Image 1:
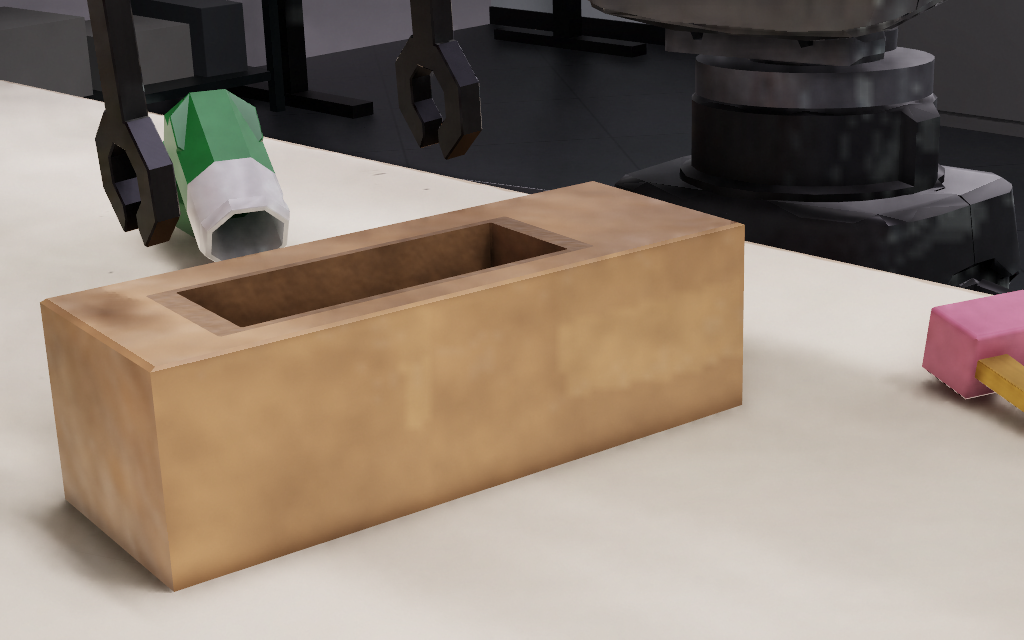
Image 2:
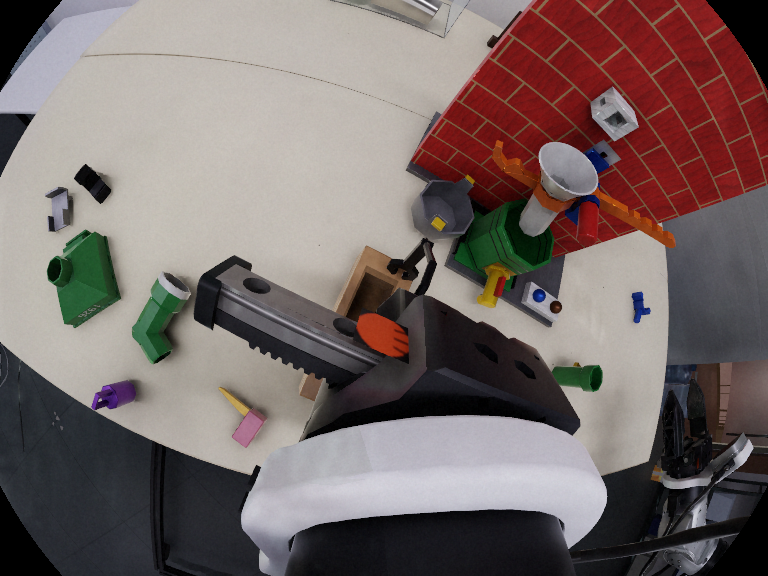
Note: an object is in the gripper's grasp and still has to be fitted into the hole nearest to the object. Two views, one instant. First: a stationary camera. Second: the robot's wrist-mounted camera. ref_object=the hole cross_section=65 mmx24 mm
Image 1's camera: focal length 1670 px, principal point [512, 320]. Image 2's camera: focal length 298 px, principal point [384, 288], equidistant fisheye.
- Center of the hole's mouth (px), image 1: [377, 270]
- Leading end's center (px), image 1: [302, 191]
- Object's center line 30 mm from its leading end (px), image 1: [281, 20]
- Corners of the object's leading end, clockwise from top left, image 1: [119, 229], [434, 140], [470, 156], [149, 250]
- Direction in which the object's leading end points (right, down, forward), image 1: [0.06, 0.90, 0.43]
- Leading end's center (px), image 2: [383, 310]
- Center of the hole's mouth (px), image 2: [362, 318]
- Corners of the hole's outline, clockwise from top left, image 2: [365, 271], [394, 285], [360, 367], [329, 353]
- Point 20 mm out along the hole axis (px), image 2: [369, 317]
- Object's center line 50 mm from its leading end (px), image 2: [406, 292]
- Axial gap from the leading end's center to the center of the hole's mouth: 14.1 mm
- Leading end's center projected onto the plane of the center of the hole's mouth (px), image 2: [377, 311]
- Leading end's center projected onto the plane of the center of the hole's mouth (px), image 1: [307, 270]
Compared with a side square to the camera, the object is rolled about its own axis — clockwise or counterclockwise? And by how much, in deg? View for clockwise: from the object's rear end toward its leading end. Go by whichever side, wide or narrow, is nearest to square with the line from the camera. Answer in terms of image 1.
Counterclockwise, 27°
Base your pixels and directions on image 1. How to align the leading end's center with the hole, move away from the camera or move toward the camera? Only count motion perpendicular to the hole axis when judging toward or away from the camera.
Toward
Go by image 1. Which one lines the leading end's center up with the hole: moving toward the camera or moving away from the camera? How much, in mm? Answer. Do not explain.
Toward, 2.5 mm
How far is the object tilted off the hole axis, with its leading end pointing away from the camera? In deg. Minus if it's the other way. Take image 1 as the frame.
+7
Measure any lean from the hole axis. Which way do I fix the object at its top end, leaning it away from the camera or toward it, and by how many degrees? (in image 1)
Away from the camera, 7°
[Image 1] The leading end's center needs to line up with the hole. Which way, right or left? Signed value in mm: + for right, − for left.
+12.0
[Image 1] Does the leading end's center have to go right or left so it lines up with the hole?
Right
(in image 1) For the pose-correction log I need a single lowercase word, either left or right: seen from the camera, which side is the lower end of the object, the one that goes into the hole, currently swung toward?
right
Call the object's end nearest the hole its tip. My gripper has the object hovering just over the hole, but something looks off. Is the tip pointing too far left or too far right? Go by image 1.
Too far right.
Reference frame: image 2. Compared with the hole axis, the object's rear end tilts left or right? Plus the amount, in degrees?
Left, 2°
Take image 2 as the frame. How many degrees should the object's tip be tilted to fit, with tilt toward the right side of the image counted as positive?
-2°
